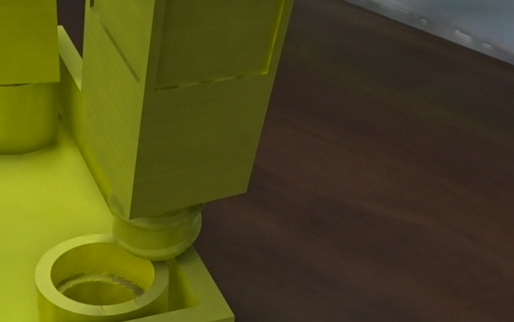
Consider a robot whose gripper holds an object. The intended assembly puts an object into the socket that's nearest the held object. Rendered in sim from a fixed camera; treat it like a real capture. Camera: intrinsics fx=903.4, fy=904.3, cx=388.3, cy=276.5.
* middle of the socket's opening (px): (103, 272)
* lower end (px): (152, 232)
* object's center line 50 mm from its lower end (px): (174, 82)
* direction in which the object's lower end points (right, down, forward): [-0.29, 0.63, 0.72]
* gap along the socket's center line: 0.004 m
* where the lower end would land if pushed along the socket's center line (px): (152, 244)
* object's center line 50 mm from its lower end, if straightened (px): (156, 56)

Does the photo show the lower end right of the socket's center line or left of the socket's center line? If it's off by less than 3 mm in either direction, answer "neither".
right

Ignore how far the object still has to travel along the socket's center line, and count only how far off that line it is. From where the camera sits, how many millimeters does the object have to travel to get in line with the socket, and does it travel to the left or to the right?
12 mm, to the left

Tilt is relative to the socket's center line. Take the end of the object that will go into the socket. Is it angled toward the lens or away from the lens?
Away from the lens

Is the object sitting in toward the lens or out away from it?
out

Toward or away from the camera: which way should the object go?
Toward the camera

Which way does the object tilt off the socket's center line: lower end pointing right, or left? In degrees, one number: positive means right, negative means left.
-4

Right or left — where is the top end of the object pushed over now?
It is pushed over to the right.
